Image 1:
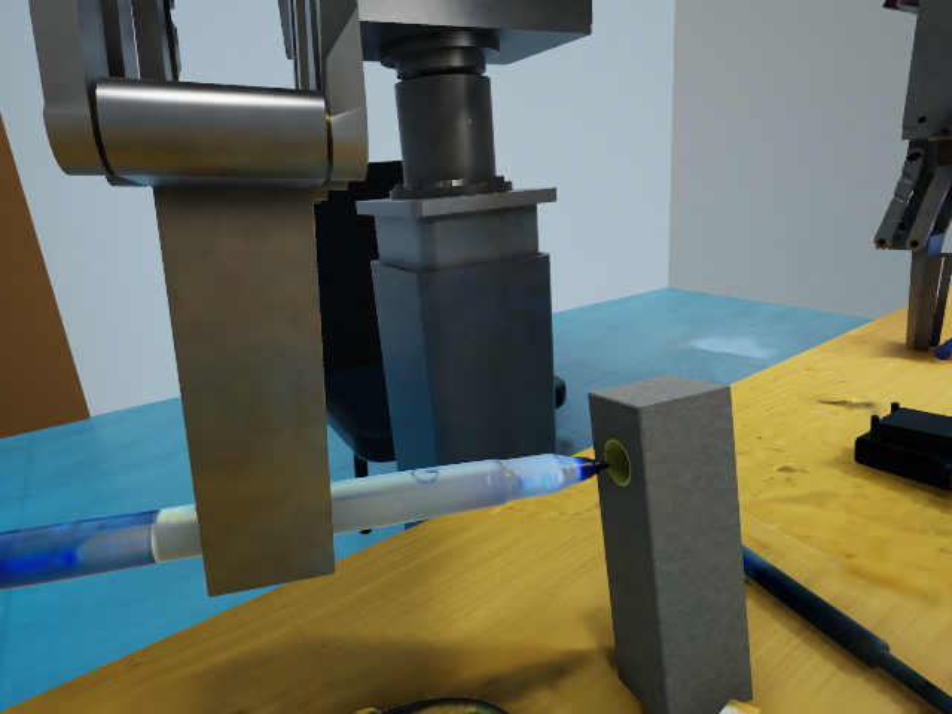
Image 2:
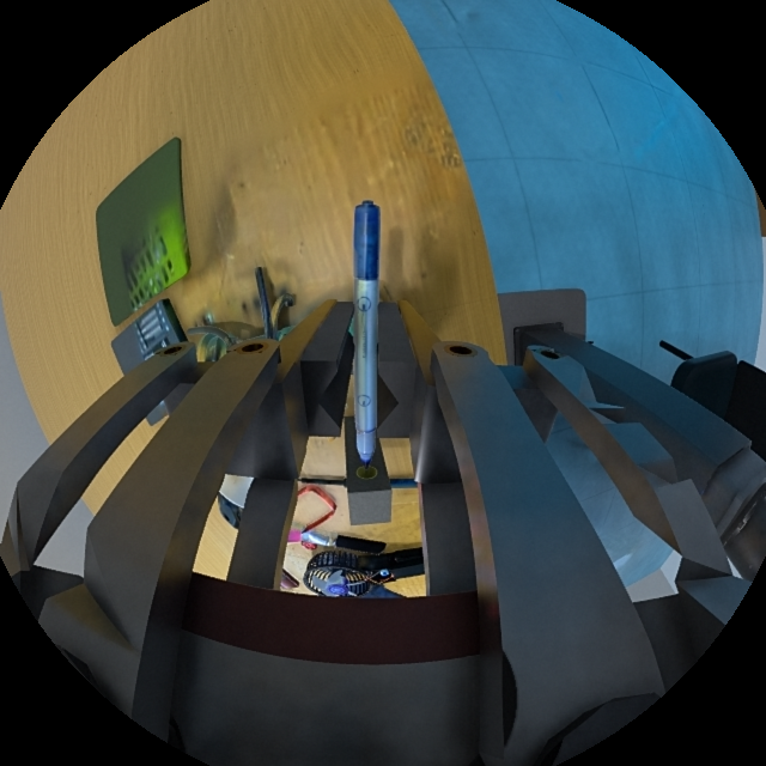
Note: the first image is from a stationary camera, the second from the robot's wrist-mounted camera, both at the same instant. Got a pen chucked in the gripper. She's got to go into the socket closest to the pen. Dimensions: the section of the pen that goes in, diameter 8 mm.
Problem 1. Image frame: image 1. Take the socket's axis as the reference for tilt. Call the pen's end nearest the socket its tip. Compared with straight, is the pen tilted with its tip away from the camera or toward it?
It's tilted with its tip away from the camera.

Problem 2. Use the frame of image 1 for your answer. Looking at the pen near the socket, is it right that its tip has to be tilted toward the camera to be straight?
Yes

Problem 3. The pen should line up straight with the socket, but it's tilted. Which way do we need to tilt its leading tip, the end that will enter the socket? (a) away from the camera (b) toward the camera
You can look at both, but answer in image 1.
b

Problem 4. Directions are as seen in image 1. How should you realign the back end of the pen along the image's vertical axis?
Tilt it down

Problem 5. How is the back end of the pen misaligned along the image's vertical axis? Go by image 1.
Tilted up

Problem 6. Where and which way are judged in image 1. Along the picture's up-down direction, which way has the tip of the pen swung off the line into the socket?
Downward
